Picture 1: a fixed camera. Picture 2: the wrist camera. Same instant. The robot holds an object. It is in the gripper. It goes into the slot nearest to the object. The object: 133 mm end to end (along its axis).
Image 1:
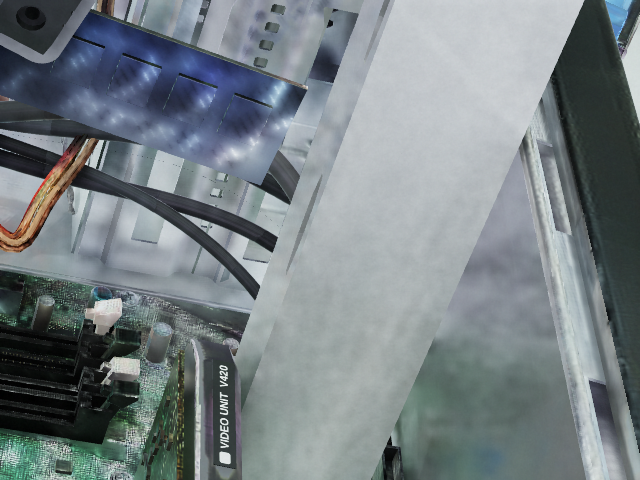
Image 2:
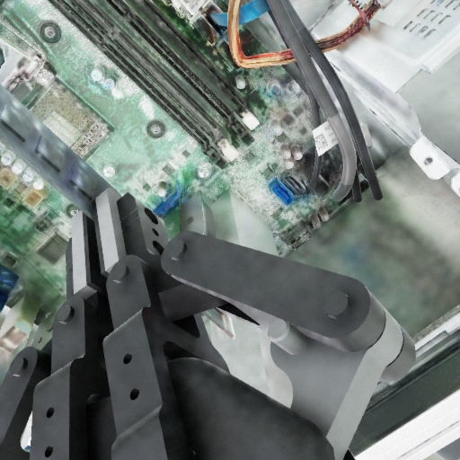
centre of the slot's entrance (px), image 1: (303,225)
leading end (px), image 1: (283,136)
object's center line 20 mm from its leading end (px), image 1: (203,108)
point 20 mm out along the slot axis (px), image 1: (221,209)
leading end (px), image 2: (228,312)
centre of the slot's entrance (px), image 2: (219,318)
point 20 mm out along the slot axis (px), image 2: (188,293)
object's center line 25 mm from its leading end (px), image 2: (189,278)
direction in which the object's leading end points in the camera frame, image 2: [0.60, 0.61, 0.51]
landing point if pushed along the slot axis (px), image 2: (242,324)
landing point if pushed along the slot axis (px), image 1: (319,143)
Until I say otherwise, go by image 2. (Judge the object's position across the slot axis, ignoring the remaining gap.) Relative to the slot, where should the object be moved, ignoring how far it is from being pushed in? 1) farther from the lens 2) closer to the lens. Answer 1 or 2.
1
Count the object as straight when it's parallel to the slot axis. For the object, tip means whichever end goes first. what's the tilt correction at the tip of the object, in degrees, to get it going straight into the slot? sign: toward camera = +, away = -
+7.7°
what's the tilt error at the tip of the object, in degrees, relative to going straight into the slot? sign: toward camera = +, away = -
-7.7°
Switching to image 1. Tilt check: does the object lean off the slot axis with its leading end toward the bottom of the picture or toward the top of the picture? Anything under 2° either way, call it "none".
down
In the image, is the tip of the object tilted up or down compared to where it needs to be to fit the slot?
down
